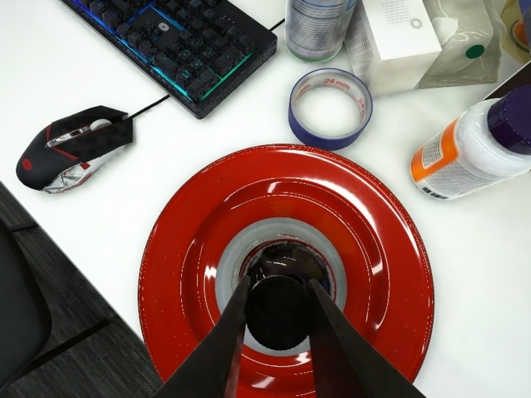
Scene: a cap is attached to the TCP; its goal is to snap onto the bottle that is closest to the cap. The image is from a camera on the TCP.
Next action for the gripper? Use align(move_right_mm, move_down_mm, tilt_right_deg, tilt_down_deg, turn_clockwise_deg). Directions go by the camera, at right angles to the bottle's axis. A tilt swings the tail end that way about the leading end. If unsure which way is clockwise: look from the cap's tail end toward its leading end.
align(7.3, -5.4, -3, 2, 0)
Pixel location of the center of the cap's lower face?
(276, 306)
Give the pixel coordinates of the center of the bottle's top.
(291, 292)
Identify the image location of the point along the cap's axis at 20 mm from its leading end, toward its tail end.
(280, 311)
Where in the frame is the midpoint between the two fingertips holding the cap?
(276, 281)
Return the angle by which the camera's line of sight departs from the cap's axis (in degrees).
7 degrees
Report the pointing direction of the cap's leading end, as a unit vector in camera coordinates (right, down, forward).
[-0.03, 0.29, 0.96]
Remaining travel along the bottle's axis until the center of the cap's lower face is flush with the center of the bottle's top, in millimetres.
Unclear from nearly end-on: about 0 to 12 mm. A look from the side would help.
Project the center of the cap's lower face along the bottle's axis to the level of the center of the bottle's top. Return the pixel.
(276, 304)
